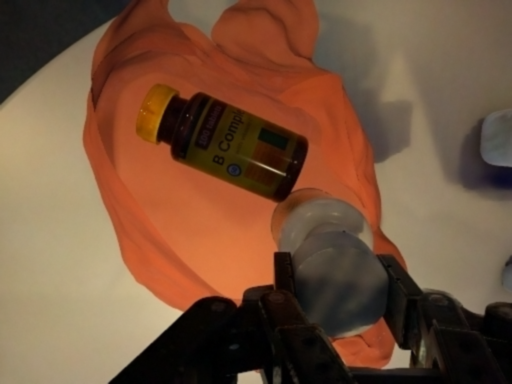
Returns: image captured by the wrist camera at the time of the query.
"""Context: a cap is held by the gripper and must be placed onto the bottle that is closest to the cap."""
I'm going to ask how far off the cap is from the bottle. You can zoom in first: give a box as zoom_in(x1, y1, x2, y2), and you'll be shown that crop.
zoom_in(240, 180, 430, 370)
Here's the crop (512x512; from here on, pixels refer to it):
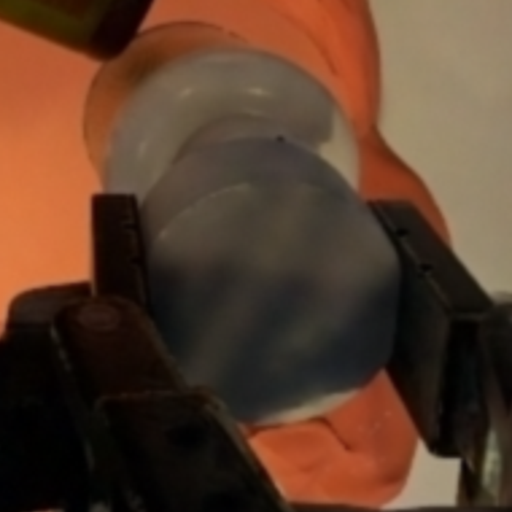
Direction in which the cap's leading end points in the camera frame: [0.03, -0.26, 0.97]
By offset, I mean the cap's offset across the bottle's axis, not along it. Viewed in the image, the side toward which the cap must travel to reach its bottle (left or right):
Right
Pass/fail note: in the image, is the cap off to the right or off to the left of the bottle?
Off to the left
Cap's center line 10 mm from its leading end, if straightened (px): [264, 268]
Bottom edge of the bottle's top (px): [257, 285]
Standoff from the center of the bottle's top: 33.9 mm
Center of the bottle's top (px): [259, 207]
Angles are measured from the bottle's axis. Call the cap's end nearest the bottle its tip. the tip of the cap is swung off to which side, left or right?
right
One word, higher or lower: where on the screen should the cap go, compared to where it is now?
lower
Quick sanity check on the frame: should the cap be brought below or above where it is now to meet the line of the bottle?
Below
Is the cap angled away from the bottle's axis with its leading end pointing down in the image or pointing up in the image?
Up
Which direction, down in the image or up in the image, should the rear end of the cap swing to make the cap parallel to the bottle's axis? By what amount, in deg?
9 deg up
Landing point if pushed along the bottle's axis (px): [208, 194]
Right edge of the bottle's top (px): [339, 206]
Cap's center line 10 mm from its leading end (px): [259, 278]
